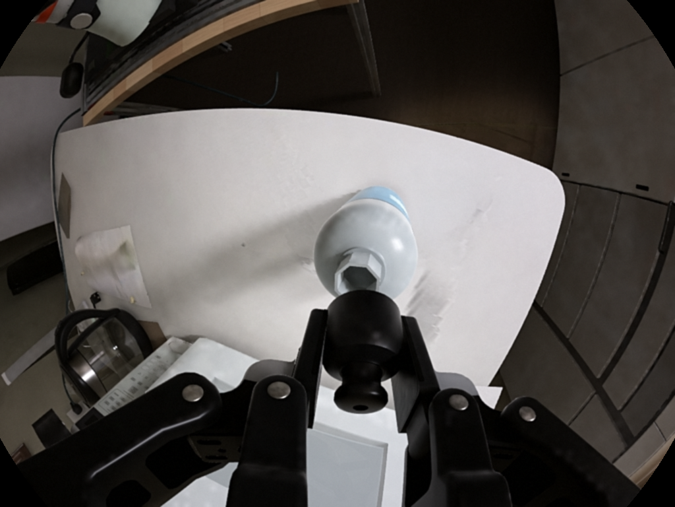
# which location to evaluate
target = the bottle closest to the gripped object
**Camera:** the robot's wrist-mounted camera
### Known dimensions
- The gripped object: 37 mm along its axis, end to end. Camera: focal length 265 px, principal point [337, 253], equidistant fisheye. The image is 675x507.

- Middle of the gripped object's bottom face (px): [363, 316]
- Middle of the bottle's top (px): [356, 284]
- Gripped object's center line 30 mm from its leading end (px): [361, 387]
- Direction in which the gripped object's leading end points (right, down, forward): [0.08, -0.55, 0.83]
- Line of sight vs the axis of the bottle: 26 deg
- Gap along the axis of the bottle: 27 mm
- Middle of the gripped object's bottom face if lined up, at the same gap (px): [347, 315]
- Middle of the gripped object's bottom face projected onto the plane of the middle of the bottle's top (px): [369, 284]
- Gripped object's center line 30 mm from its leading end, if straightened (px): [350, 372]
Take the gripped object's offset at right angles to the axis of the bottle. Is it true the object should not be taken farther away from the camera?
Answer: No
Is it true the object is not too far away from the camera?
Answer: Yes
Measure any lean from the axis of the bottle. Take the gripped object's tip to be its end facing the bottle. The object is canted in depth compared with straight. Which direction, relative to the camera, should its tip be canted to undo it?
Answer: Away from the camera
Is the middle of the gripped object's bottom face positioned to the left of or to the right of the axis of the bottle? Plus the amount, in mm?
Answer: Right, 6 mm
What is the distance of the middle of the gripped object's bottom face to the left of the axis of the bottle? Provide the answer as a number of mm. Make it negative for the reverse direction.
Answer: -6
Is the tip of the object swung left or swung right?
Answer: It's swung left.
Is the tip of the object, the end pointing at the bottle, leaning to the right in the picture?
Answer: No
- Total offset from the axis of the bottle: 6 mm
